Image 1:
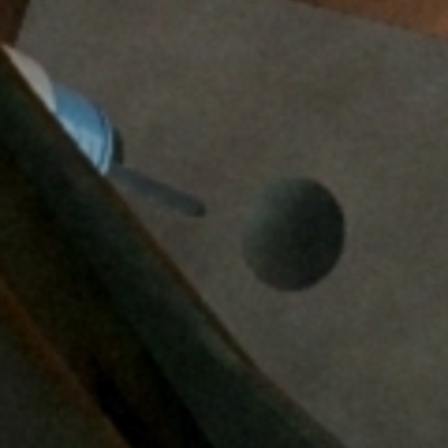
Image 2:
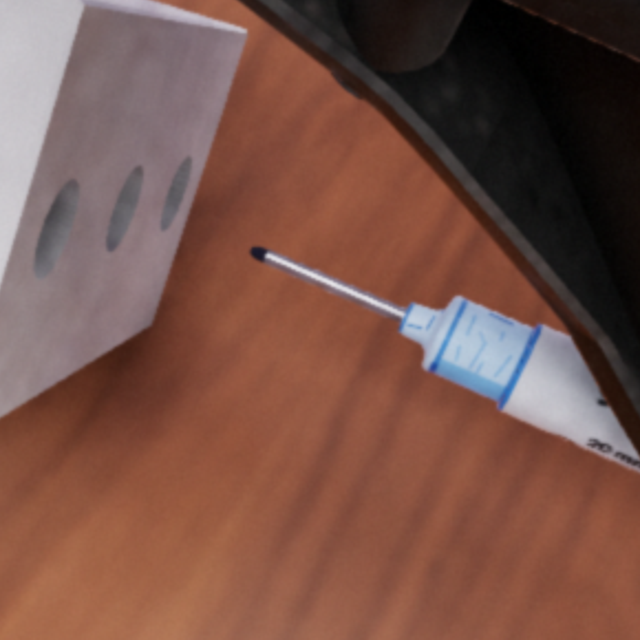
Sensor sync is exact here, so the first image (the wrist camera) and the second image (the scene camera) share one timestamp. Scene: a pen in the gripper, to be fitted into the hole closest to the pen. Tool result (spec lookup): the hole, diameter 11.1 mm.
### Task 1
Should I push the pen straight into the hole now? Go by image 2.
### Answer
No. Swing the pen's rear end 4° up in the image, pivoting on its leading end. Then push it straight in.
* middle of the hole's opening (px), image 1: (292, 234)
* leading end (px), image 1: (202, 211)
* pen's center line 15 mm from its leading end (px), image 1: (117, 173)
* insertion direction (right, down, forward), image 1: [0.61, 0.19, 0.77]
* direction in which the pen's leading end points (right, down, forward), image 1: [0.57, 0.25, 0.78]
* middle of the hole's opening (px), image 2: (125, 209)
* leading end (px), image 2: (251, 249)
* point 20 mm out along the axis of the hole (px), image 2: (281, 264)
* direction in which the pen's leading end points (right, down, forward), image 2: [-0.87, -0.42, 0.28]
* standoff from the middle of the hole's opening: 16.0 mm
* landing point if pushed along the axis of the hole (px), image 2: (127, 205)
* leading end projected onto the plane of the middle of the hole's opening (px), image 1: (287, 236)

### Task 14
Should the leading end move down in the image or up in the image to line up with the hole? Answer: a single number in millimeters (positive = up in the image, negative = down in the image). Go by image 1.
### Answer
0.4
